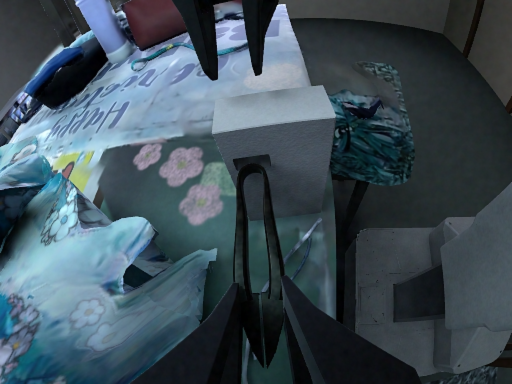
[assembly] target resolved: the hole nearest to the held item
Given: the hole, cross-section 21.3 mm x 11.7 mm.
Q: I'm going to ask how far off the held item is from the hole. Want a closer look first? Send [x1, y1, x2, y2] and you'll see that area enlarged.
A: [170, 120, 340, 290]
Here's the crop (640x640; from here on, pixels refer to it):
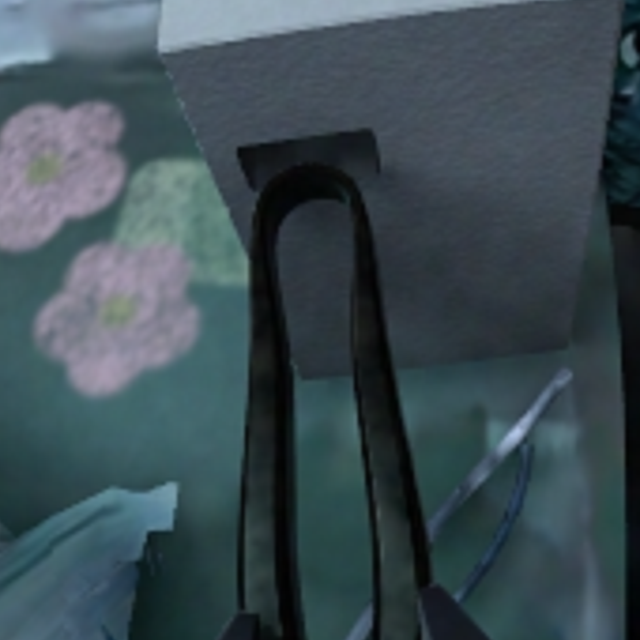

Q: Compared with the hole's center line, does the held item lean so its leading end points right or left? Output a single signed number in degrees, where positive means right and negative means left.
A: -1

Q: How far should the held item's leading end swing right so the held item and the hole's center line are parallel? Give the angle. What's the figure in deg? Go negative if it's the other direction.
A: 1

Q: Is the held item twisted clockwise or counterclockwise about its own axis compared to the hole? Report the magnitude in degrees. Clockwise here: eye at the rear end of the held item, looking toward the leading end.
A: 4 degrees counterclockwise

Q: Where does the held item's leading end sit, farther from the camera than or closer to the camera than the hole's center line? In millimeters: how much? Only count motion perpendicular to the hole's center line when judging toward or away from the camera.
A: 0.1 mm farther

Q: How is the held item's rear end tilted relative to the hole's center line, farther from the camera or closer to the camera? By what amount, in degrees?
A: 3 degrees farther

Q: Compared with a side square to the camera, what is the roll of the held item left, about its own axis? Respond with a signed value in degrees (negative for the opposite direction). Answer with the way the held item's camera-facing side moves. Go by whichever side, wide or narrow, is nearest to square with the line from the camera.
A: 11
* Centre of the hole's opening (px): [309, 161]
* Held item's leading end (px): [309, 177]
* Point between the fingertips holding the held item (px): [339, 634]
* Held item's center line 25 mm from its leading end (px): [319, 326]
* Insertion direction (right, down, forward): [-0.05, -0.85, 0.52]
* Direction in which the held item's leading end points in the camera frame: [-0.06, -0.87, 0.48]
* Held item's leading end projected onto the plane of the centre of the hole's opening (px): [308, 161]
